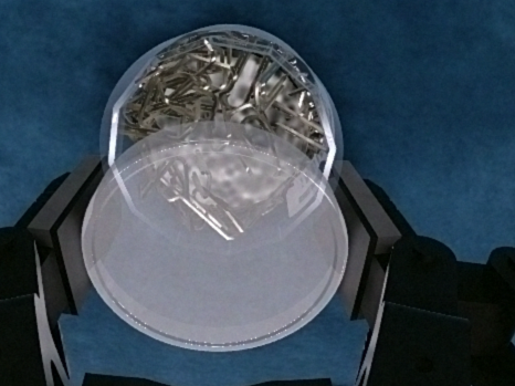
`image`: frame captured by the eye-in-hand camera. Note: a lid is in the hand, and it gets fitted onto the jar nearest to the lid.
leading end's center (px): [214, 241]
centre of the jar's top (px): [219, 155]
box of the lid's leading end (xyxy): [91, 122, 340, 326]
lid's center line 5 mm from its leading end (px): [214, 254]
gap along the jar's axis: 4 mm
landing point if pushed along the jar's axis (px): [216, 231]
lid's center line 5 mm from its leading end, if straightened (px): [212, 253]
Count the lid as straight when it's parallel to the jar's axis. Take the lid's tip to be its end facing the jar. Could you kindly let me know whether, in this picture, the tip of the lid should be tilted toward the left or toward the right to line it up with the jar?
The tip should be tilted toward the right.
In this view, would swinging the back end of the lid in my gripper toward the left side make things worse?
No
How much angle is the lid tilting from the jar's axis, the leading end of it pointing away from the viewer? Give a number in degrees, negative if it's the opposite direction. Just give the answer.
-4.2
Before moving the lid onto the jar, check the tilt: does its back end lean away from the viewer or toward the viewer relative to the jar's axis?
away
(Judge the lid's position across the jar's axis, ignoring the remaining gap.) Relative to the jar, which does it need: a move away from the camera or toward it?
toward
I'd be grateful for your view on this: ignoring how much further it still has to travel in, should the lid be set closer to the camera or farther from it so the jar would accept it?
closer
